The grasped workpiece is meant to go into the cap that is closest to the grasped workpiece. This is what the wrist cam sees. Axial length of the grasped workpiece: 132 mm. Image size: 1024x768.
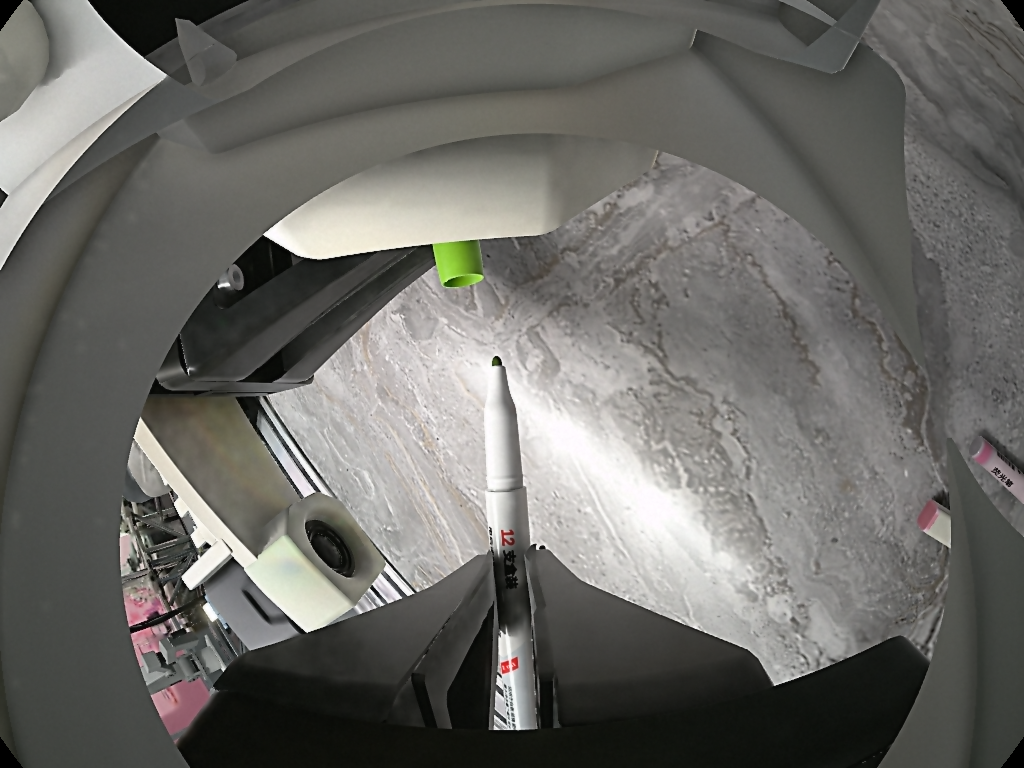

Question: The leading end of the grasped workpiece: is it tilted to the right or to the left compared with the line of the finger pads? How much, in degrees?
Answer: left, 1°
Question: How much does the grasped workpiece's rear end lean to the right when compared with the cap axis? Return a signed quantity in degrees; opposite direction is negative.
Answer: -7
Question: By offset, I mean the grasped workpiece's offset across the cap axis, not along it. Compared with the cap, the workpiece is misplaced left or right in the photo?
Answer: Right
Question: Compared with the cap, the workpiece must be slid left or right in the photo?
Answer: Left
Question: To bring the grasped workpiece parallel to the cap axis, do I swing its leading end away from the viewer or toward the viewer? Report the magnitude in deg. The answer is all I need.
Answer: toward, 4°
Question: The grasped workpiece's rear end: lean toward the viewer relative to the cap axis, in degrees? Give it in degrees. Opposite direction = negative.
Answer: 4
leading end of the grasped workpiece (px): (496, 355)
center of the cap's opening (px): (462, 281)
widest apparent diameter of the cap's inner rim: 38 px
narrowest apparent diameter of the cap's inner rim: 10 px
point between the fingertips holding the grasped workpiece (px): (514, 574)
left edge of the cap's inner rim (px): (444, 285)
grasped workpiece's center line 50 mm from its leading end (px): (510, 557)
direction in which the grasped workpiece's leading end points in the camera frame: [-0.07, -0.99, 0.10]
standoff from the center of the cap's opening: 20.2 mm
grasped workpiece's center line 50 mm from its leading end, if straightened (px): (535, 549)
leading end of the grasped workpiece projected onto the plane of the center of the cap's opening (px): (480, 277)
